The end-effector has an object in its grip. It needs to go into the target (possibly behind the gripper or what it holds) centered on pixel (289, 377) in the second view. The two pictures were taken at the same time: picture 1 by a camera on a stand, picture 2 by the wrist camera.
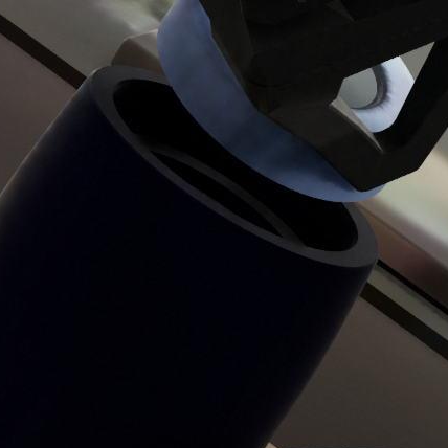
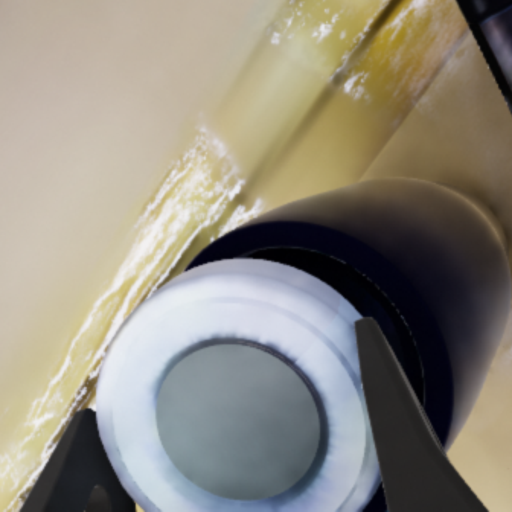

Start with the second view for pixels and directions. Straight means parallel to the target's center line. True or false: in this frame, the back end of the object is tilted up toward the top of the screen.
False
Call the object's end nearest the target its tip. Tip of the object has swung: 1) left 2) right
1
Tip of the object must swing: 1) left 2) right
2
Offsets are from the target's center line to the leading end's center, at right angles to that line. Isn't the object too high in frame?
Yes
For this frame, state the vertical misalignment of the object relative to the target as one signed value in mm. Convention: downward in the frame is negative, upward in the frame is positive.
+1.1 mm
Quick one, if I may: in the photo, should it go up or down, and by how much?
Down, 1.1 mm
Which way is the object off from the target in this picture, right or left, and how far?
Left, 3.0 mm
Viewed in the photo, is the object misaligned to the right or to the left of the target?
Left
